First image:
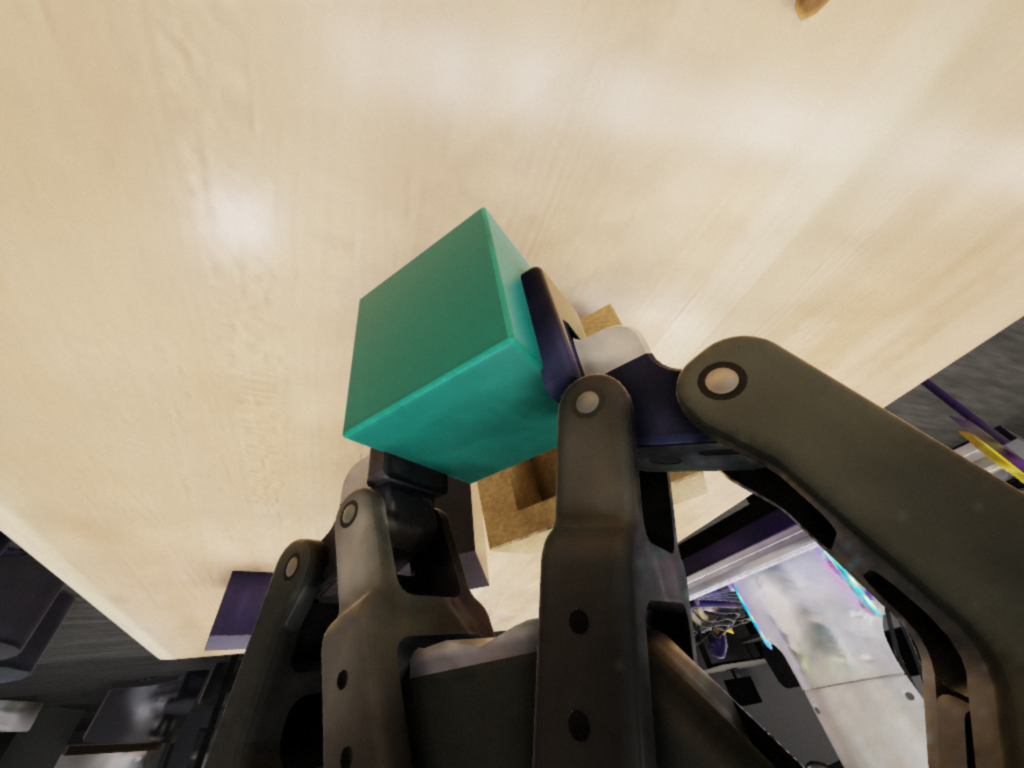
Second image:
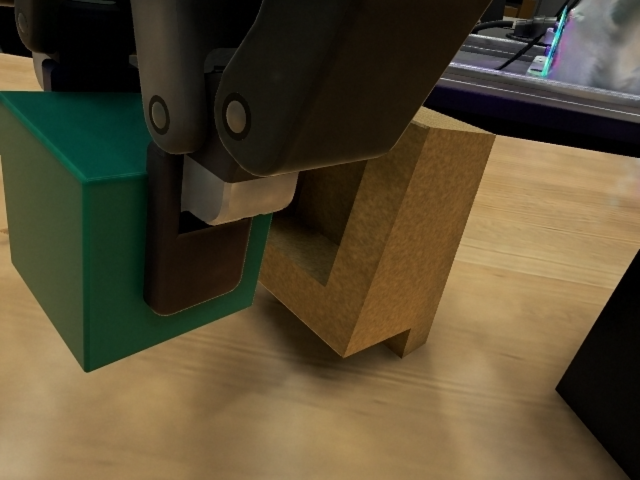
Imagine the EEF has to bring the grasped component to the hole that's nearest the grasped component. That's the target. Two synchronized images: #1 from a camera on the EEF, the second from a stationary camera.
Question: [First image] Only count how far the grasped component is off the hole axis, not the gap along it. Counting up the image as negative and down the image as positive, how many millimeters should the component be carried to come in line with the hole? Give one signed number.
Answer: +1.9 mm

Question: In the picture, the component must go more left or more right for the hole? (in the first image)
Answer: More right

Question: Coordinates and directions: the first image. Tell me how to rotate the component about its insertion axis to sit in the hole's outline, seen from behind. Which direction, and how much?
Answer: Counterclockwise, 3 degrees

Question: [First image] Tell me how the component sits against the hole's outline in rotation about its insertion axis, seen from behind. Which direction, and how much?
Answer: Clockwise, 3 degrees

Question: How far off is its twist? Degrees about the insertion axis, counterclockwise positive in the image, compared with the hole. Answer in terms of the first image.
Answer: -3

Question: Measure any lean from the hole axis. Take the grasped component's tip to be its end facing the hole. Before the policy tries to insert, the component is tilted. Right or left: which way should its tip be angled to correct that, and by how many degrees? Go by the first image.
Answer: Left, 5 degrees

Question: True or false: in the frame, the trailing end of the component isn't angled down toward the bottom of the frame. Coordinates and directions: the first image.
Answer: True

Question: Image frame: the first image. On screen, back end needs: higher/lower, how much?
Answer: Lower, 3°

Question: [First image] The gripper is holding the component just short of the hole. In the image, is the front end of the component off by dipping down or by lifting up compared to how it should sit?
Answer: down
